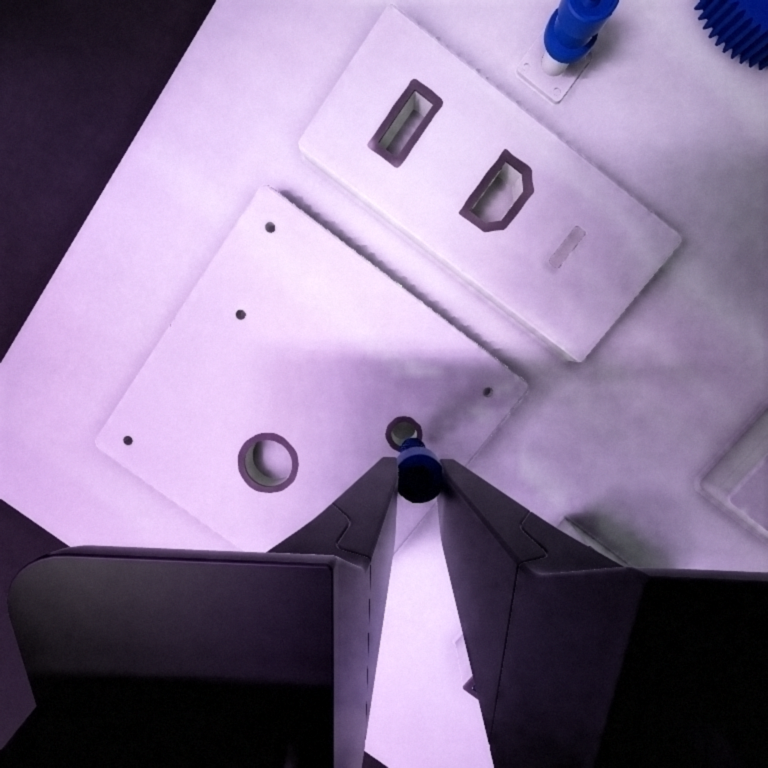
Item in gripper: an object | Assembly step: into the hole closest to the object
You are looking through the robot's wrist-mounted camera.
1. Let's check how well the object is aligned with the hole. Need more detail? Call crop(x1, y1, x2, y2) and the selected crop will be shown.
crop(360, 400, 460, 500)
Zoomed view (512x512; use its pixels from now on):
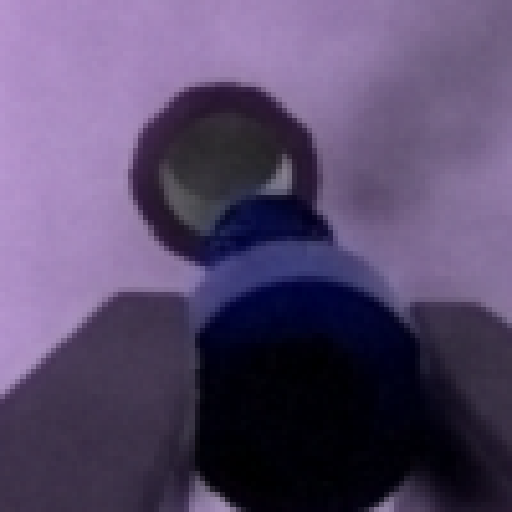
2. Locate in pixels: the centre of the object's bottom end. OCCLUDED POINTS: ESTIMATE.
[269, 254]
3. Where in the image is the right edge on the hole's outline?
[291, 173]
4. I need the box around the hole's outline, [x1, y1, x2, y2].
[160, 114, 290, 241]
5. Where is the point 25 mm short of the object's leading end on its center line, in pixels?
[300, 384]
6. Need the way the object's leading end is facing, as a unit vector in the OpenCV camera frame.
[0.01, -0.10, 1.00]
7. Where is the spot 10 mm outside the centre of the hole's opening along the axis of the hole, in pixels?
[227, 219]
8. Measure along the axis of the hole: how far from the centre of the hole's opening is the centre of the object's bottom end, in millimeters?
Can't tell exactly from nearly end-on: probably 0 to 10 mm. A side view would help.
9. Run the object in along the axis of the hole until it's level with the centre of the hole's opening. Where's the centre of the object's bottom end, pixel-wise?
[266, 220]
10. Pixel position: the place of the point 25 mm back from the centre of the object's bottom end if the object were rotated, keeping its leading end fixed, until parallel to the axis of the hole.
[286, 398]
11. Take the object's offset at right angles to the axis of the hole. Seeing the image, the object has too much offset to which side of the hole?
The right
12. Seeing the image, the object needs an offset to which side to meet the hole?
The left
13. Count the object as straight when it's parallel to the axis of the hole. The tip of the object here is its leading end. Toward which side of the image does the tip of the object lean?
Left
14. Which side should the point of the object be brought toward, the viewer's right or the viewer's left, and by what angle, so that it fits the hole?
The viewer's right, 2°
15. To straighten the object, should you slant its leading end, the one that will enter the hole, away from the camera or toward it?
toward
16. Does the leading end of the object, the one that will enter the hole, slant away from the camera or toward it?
away
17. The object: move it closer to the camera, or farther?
Closer
